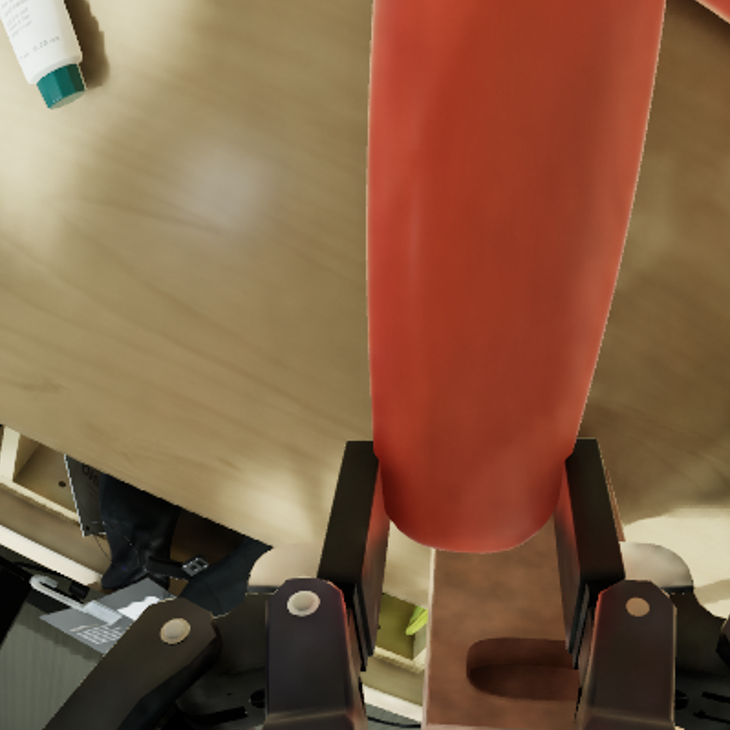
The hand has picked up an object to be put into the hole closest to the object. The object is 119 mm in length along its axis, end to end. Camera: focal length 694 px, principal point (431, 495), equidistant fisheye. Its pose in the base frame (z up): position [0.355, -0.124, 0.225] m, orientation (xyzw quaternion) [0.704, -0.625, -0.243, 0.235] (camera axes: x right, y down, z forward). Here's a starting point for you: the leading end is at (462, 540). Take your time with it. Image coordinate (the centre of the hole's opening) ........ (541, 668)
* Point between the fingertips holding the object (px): (472, 473)
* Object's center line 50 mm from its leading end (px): (488, 316)
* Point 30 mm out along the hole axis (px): (569, 579)
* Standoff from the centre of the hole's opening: 2.79 cm
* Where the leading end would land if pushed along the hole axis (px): (450, 625)

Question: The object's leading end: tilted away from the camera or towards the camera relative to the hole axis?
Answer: Towards

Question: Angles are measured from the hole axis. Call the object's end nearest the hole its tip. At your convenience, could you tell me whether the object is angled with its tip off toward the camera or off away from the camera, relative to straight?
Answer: Toward

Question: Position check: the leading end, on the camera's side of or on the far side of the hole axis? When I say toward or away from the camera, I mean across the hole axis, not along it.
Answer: Far side

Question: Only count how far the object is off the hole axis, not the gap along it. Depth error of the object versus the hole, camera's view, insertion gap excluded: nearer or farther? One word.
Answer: farther

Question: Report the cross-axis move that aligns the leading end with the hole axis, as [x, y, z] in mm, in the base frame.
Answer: [0.6, -21.4, 11.0]

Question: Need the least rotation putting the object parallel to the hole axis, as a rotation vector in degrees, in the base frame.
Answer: [0, -3, -1]

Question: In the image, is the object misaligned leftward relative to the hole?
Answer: Yes

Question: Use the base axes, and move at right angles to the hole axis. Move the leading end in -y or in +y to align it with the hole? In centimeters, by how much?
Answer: -y, 2.14 cm

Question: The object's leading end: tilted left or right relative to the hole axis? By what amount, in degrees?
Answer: Right, 1.1 degrees
